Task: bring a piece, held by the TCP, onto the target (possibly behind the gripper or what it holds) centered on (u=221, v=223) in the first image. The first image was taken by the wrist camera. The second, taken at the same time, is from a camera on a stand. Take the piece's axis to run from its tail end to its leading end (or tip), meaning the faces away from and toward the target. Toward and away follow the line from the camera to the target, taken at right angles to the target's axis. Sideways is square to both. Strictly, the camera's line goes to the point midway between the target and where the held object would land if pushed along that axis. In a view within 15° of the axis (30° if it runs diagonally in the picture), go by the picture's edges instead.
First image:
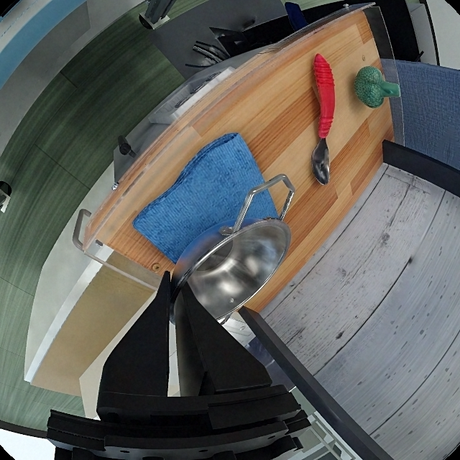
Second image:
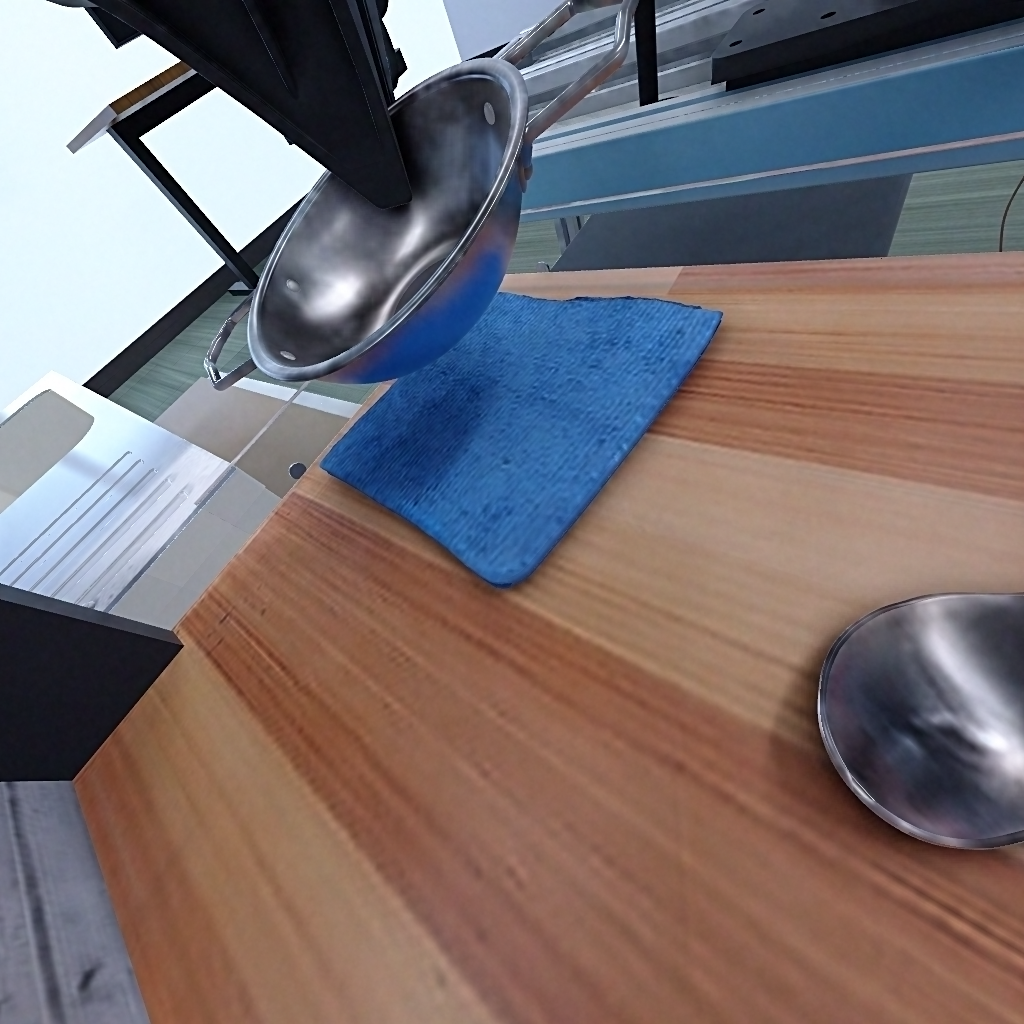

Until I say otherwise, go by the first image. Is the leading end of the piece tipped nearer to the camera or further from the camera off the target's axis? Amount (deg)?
Nearer, 14°
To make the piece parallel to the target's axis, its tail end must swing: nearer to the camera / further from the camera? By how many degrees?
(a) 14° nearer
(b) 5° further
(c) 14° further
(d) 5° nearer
a
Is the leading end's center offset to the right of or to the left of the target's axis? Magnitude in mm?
Left, 20 mm
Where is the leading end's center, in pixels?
(212, 252)
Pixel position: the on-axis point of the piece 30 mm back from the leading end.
(237, 283)
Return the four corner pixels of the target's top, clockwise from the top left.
(127, 225), (239, 130), (284, 222), (209, 291)
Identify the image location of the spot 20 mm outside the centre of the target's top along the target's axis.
(233, 234)
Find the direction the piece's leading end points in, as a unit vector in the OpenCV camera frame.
[-0.57, -0.60, 0.56]
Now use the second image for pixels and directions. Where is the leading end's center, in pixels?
(433, 302)
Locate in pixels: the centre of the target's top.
(497, 393)
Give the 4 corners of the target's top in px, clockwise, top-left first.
(486, 284), (727, 304), (517, 601), (314, 463)
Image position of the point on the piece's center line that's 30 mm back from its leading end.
(359, 216)
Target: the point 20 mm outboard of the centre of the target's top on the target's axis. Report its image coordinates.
(472, 343)
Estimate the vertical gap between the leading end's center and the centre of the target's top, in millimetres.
27 mm
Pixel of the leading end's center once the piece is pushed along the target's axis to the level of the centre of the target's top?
(469, 369)
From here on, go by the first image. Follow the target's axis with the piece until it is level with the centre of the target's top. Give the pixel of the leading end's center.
(198, 234)
